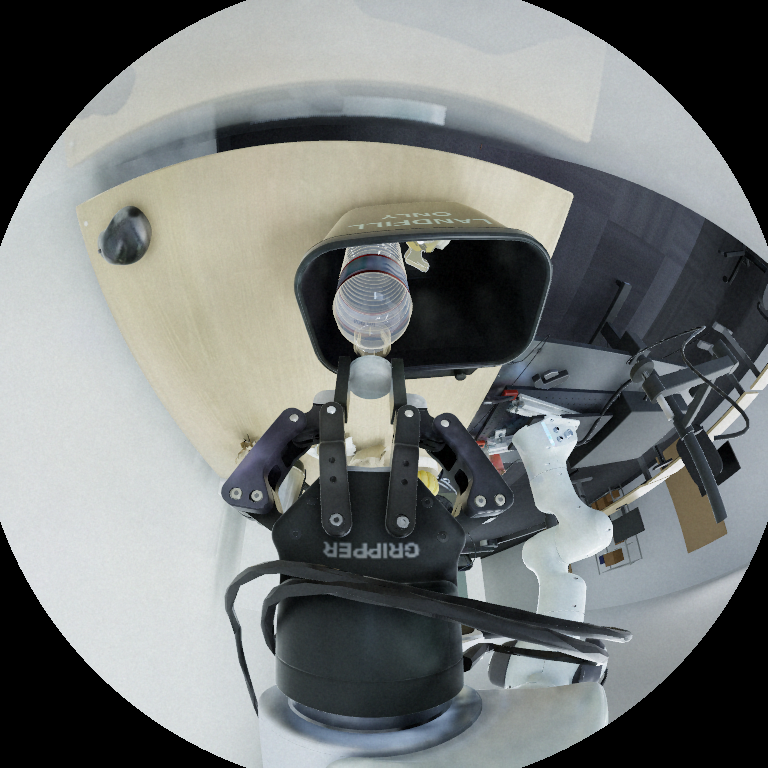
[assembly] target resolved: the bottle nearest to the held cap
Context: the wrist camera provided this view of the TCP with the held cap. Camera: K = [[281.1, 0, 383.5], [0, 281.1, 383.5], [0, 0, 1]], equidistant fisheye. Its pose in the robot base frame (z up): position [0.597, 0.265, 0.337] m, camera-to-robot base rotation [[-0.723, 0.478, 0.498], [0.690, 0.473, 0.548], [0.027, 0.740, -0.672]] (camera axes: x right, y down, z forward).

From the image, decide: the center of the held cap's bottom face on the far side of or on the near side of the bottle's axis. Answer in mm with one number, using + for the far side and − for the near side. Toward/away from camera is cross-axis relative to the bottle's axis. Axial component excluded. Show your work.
Leading end at x=370, y=371, bottle at x=372, y=347
Gap along the axis ≈ 19.3 mm
Pushed straight on, it lands at x=370, y=351
Its miss has a component of 4.3 px to the far side
Scale that way ≈ 1.12 px/mm
Offset = 4.3 / 1.12 = 3.8 mm
=> +3.8

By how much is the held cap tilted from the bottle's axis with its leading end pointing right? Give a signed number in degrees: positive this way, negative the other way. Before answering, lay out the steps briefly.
Leading end at x=370, y=371
10 mm back along its center line: x=370, y=383
If it were straight, that would be at x=370, y=383
The difference has a component of 0.1 px left
At about 1.64 px/mm, that's 0.1 / 1.64 = 0.1 mm
Its rear end leans asin(0.1 / 10) = 1° that way, so its leading end points right
=> +1

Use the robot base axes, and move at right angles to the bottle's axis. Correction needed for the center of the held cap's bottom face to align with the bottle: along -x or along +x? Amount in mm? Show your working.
Move right ≈ 0.9 mm, along [-0.70, 0.72, 0.00]
Move to the far side ≈ -3.9 mm, along [0.72, 0.70, 0.00]
x: 0.9 × -0.7 + -3.9 × 0.72 = -3.4 mm
=> 3.4 mm -x

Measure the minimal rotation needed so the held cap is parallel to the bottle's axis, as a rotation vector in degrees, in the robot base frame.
[1, -1, 0]

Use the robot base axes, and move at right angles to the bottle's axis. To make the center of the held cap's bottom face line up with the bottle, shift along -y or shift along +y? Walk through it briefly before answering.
Move right ≈ 0.9 mm, along [-0.70, 0.72, 0.00]
Move to the far side ≈ -3.9 mm, along [0.72, 0.70, 0.00]
y: 0.9 × 0.72 + -3.9 × 0.7 = -2.1 mm
=> -y

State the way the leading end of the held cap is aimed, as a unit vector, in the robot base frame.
[-0.02, -0.01, -1.00]
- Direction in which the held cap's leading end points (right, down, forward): [-0.02, -0.75, 0.66]
